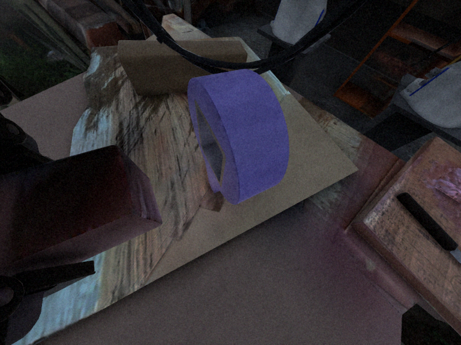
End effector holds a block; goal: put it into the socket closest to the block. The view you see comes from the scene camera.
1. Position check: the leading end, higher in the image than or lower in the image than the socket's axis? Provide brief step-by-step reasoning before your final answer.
Leading end at [144, 189], socket at [209, 149]
Gap along the axis ≈ 55.8 mm
Pushed straight in, it lands at [218, 162]
Its miss has a component of 14.6 px down in the image
Scale that way ≈ 1.2 px/mm
Offset = 14.6 / 1.2 = 12.2 mm
=> Lower
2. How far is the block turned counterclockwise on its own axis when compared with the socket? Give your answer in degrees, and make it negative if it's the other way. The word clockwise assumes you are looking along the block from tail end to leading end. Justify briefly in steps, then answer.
Across its leading end, its midline runs from [137, 163] to [152, 220]
Matched to the socket, that would run from [136, 163] to [152, 220]
So it's rolled about 0°
=> 0
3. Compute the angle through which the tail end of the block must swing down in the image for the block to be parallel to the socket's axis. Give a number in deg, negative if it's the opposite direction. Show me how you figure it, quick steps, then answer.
Leading end at [144, 189]
50 mm back along its center line: [52, 223]
If it were straight, that would be at [53, 223]
The difference has a component of 0.4 px up in the image
At about 1.74 px/mm, that's 0.4 / 1.74 = 0.2 mm
Its tail end leans asin(0.2 / 50) = 0° that way
=> 0
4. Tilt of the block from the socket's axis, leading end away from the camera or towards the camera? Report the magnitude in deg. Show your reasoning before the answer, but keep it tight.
If it were straight, the block would be seen about 105° from end-on
It's seen about 105° from end-on
Its tail end leans 105 - 105 = 0°
=> 0°
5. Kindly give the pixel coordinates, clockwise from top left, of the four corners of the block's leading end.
[116, 142], [150, 176], [164, 224], [132, 213]
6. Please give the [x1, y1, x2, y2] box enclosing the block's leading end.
[116, 142, 164, 224]
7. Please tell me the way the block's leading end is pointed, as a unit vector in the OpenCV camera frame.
[0.89, -0.36, 0.29]
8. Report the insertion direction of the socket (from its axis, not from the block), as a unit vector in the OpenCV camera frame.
[0.89, -0.36, 0.28]
